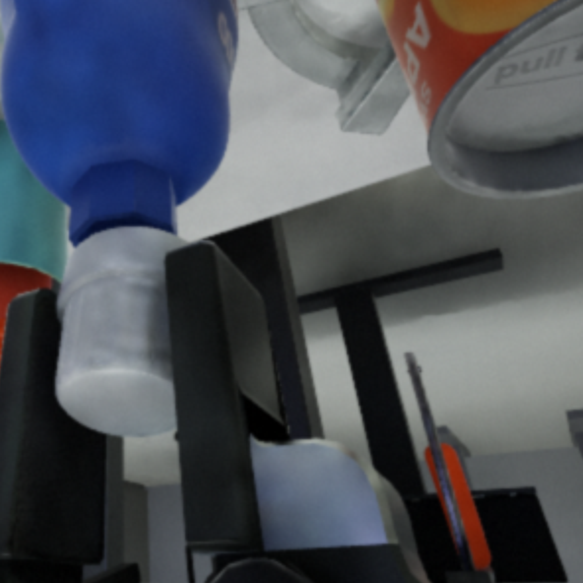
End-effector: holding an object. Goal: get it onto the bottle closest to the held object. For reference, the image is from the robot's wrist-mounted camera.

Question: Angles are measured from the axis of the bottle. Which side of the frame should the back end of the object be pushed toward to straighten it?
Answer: Right

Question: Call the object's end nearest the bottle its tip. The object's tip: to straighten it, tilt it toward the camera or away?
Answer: Toward, by 16°.

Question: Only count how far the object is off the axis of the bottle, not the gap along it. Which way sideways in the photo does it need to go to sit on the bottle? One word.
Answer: left

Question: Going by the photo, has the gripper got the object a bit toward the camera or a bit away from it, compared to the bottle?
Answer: A bit toward the camera, 2 mm.
